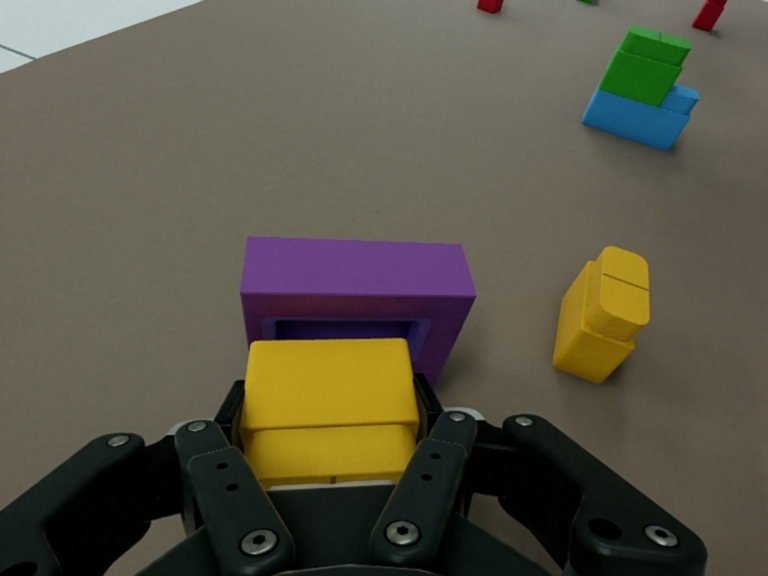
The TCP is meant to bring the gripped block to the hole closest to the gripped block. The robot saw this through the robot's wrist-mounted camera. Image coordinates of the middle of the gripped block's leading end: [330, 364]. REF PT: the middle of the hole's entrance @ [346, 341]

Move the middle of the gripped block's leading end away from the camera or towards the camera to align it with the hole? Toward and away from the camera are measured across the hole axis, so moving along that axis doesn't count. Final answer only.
away
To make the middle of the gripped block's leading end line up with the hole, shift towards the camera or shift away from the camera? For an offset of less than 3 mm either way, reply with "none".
away
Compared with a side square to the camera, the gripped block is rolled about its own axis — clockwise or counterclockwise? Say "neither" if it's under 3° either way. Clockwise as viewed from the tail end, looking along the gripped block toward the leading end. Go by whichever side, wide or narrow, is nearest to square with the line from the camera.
neither
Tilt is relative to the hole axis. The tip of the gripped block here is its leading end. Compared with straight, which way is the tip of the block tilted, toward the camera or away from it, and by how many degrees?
Away from the camera, 9°
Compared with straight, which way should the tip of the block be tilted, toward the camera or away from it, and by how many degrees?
Toward the camera, 9°
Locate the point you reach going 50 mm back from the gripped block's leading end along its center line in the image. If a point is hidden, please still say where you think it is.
[332, 479]
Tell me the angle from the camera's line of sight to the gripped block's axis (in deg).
50°
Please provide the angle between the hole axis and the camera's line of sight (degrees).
56°
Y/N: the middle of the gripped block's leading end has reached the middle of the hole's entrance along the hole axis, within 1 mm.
no
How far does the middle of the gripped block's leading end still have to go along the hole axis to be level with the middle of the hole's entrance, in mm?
14.8 mm
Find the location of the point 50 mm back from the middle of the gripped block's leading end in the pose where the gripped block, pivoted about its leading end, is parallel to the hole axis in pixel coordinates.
[333, 489]
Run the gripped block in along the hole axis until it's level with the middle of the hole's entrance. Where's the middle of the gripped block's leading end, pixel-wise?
[329, 334]
